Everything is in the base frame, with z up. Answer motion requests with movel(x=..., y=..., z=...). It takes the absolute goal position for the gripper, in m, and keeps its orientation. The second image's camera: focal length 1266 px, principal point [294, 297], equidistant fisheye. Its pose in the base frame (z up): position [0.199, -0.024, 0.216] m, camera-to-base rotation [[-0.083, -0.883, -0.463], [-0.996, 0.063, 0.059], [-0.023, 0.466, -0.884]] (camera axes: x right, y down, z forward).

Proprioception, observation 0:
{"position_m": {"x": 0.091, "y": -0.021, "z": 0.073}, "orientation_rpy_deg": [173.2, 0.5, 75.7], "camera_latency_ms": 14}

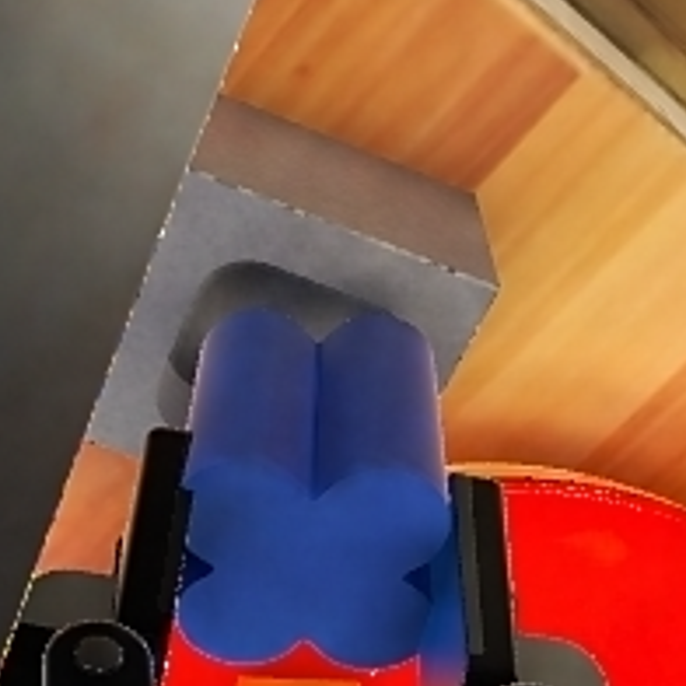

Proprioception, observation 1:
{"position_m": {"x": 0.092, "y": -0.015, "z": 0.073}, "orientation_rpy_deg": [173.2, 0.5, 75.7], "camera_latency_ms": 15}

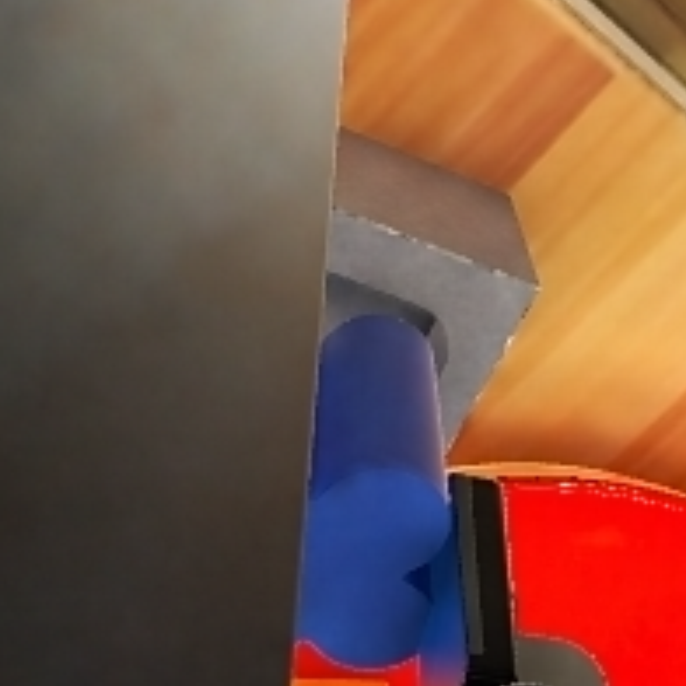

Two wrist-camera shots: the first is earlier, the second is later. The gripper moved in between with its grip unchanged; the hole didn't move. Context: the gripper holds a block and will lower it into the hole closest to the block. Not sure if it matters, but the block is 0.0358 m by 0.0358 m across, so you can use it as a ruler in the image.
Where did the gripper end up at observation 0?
{"x": 0.091, "y": -0.021, "z": 0.073}

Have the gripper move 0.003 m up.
movel(x=0.092, y=-0.015, z=0.076)
